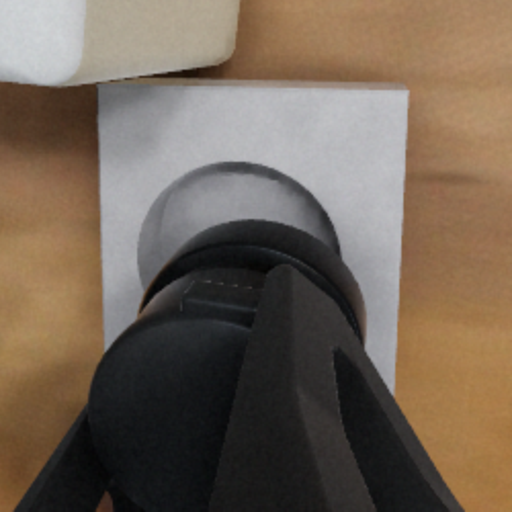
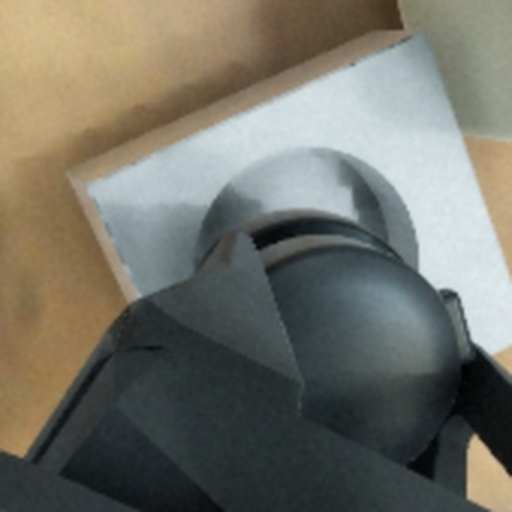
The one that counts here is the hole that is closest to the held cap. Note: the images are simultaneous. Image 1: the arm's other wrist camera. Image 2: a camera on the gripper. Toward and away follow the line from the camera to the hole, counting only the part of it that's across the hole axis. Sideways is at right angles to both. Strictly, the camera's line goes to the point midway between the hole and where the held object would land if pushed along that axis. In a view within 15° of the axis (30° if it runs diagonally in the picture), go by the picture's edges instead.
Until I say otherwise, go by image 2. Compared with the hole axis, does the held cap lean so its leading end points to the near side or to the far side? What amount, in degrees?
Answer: 3 deg to the far side
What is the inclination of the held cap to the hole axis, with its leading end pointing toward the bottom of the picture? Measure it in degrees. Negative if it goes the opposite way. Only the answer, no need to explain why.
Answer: -6
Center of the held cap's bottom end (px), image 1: (258,316)
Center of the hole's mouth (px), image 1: (235,262)
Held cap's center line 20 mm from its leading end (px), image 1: (239,375)
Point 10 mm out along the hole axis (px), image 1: (225,279)
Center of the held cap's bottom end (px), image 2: (297,323)
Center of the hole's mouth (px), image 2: (310,266)
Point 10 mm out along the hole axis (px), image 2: (327,275)
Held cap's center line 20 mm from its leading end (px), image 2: (322,355)
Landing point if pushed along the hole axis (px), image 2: (284,314)
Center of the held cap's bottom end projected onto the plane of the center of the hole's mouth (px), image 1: (264,301)
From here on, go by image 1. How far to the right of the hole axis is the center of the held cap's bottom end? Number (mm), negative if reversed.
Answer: 9.5
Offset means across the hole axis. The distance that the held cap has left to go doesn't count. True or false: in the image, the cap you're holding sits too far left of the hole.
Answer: False
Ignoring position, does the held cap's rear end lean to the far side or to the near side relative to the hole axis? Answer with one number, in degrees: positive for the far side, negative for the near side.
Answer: 5
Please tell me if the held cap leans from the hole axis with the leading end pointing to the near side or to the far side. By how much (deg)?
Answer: 5 deg to the near side
